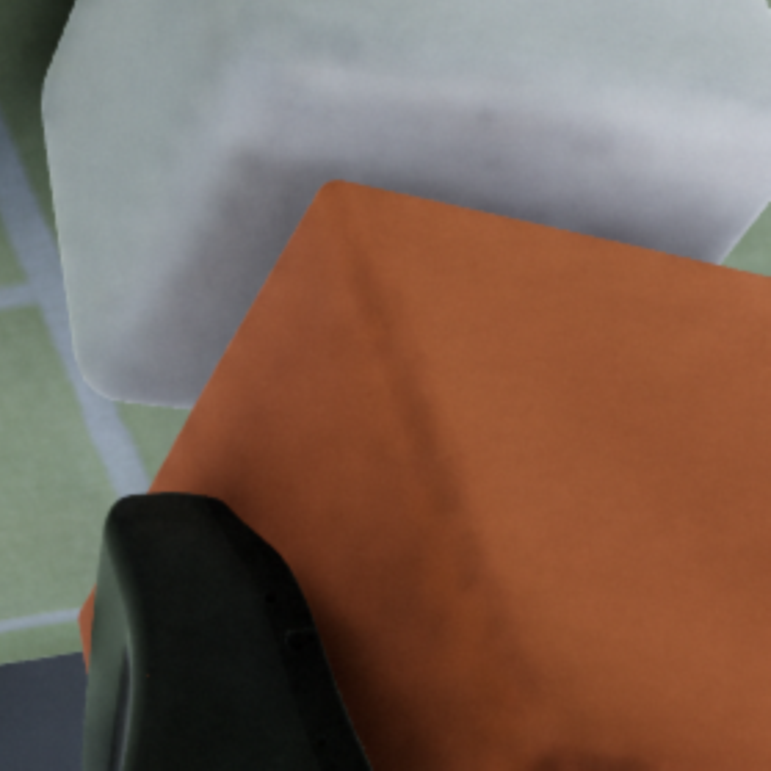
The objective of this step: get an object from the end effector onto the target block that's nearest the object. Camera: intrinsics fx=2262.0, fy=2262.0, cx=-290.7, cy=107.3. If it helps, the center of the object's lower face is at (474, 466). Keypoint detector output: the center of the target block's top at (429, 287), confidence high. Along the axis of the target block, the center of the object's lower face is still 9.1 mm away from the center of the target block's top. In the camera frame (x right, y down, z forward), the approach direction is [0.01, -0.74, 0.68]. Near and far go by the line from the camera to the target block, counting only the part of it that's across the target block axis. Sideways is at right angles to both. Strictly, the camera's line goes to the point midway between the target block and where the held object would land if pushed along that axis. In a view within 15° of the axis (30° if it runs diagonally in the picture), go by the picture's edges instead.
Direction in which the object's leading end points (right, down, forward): [-0.01, -0.61, 0.80]
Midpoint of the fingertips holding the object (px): (532, 658)

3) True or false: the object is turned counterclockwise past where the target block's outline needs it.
False

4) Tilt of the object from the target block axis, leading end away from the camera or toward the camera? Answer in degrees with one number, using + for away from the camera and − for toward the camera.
9

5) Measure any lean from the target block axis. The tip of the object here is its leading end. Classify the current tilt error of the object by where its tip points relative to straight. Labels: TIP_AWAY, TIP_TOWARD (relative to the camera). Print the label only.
TIP_AWAY
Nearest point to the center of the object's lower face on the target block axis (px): (463, 419)

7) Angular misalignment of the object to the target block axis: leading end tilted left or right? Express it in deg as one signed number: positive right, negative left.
-5

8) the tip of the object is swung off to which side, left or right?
left

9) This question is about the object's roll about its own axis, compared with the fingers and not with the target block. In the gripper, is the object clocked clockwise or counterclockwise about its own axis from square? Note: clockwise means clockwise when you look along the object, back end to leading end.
Clockwise
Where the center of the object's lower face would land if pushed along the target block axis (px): (440, 335)

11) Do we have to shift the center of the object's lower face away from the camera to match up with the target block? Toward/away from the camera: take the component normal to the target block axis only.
No

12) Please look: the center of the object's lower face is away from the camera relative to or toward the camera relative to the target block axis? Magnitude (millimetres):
Away, 4.8 mm
